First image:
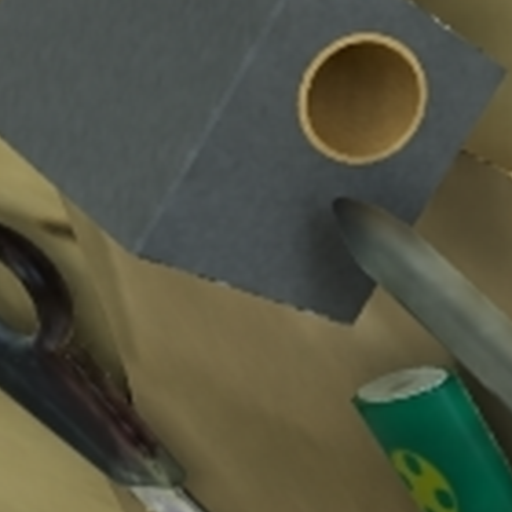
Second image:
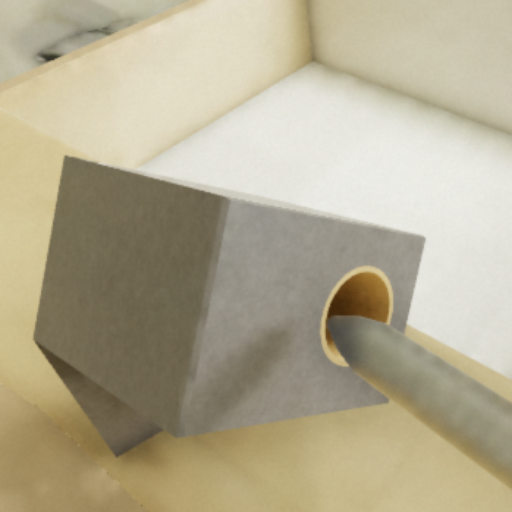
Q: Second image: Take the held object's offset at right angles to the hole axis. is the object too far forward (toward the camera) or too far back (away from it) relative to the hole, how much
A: too far forward, 9.7 mm
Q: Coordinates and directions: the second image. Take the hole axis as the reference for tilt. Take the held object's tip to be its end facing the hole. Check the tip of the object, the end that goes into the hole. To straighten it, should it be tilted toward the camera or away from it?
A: Toward the camera
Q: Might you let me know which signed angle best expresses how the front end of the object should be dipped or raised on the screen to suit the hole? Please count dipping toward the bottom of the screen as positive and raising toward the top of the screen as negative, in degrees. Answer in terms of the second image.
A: +9°
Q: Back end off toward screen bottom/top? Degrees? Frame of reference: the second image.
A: Toward screen bottom, 9°
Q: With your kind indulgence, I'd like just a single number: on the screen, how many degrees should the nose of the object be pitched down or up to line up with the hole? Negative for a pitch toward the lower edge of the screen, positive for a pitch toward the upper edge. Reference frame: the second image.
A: -9°
